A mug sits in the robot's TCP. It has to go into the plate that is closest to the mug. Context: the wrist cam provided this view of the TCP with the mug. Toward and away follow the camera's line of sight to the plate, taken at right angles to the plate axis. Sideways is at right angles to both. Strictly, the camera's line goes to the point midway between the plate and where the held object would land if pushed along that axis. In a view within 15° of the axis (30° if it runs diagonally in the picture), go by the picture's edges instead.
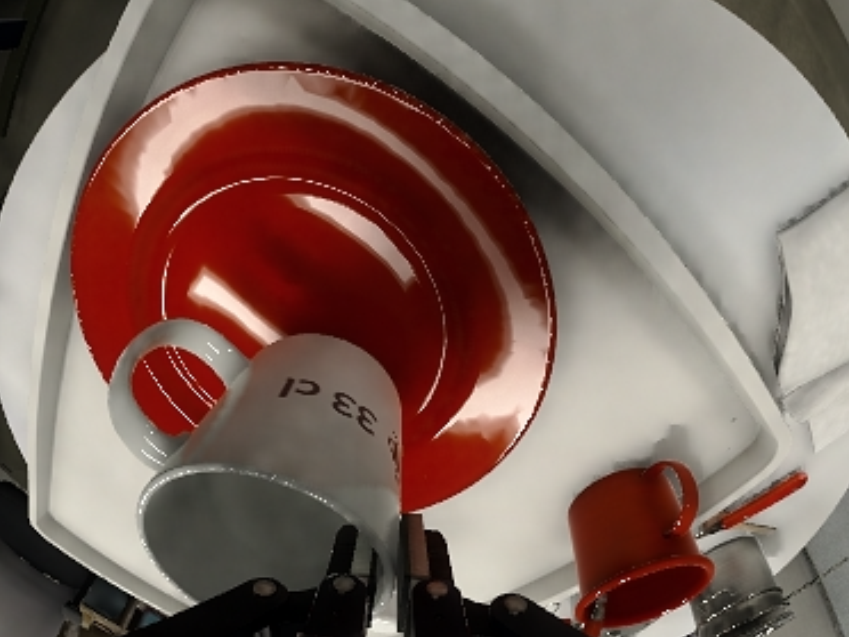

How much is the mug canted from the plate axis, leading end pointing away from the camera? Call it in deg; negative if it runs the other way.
11

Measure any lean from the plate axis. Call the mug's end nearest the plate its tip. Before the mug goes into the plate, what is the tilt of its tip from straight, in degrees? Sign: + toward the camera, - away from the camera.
-11°

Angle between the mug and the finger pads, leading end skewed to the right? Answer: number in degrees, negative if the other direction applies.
1

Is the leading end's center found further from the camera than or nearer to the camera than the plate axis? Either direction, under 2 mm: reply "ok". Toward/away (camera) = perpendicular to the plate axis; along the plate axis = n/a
Further

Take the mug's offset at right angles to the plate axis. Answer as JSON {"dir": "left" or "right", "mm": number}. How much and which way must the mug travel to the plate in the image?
{"dir": "left", "mm": 38.5}

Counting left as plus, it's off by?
-38.5 mm
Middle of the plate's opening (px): (260, 346)
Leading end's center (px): (316, 414)
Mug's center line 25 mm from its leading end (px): (305, 444)
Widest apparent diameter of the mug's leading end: 169 px
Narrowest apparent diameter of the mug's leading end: 143 px
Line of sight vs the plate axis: 40 degrees
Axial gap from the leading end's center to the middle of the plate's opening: 14.6 mm
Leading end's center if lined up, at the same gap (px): (249, 363)
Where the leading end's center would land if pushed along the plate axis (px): (323, 395)
